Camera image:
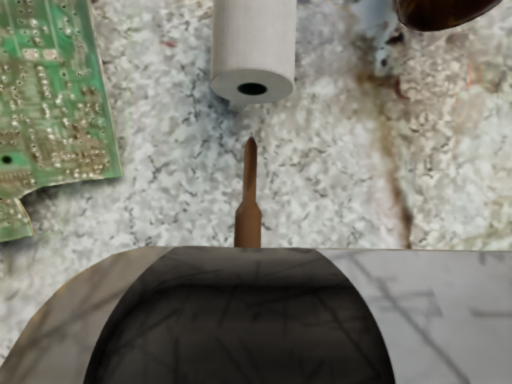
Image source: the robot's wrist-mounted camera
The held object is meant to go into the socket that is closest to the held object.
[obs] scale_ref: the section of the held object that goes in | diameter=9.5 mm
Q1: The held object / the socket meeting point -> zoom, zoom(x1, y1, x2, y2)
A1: zoom(160, 60, 350, 250)
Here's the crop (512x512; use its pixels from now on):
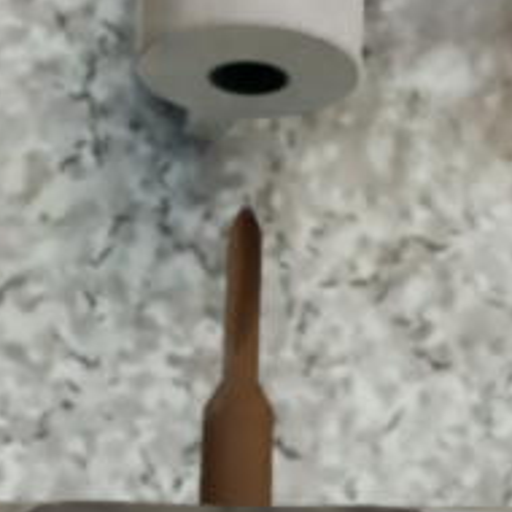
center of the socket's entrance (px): (248, 79)
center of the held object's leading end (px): (247, 190)
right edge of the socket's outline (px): (286, 80)
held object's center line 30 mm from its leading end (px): (239, 395)
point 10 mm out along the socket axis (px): (246, 144)
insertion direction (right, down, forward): [0.03, -1.00, 0.00]
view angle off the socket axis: 67°
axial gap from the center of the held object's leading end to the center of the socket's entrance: 18.5 mm
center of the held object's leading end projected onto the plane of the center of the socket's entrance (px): (250, 61)
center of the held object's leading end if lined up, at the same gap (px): (245, 199)
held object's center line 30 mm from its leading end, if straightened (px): (241, 397)
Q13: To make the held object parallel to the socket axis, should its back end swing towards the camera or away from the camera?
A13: away
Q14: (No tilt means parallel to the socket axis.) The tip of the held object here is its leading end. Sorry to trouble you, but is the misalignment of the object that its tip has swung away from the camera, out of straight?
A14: Yes
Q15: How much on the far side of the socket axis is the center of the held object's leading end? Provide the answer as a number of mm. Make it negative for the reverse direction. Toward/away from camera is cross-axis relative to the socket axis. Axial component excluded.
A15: -6.0
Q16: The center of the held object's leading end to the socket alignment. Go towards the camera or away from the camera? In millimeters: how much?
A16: away, 6.0 mm
